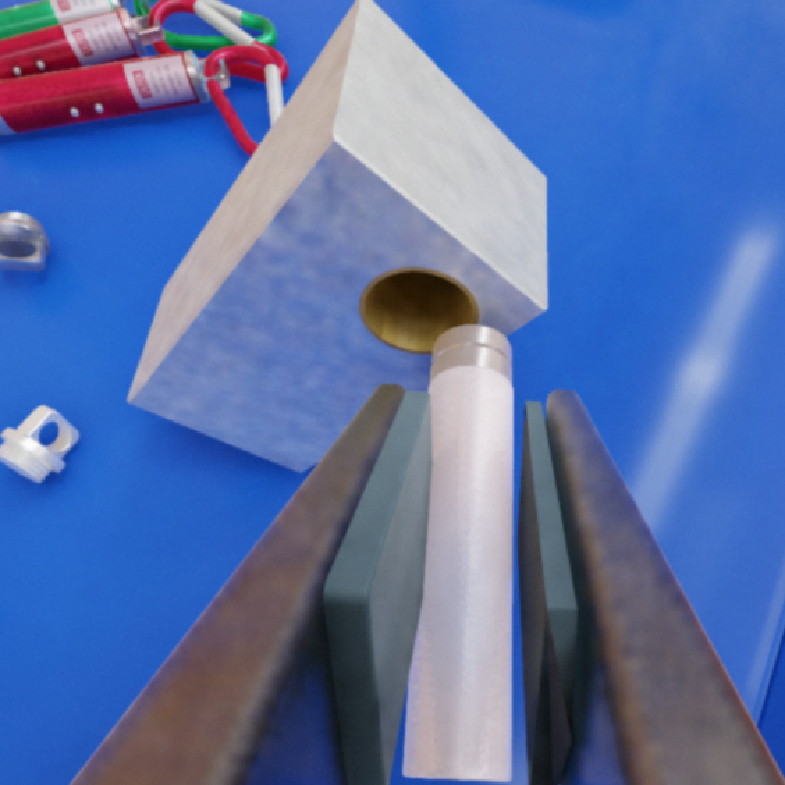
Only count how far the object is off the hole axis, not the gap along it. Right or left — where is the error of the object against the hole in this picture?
Right

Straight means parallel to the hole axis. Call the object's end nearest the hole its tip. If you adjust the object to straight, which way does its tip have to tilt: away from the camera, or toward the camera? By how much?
Away from the camera, 2 degrees

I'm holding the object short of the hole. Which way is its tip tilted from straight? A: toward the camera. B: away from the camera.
A

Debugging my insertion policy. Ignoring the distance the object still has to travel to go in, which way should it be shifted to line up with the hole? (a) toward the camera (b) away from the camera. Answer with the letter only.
a

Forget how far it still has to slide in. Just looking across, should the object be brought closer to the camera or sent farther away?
closer
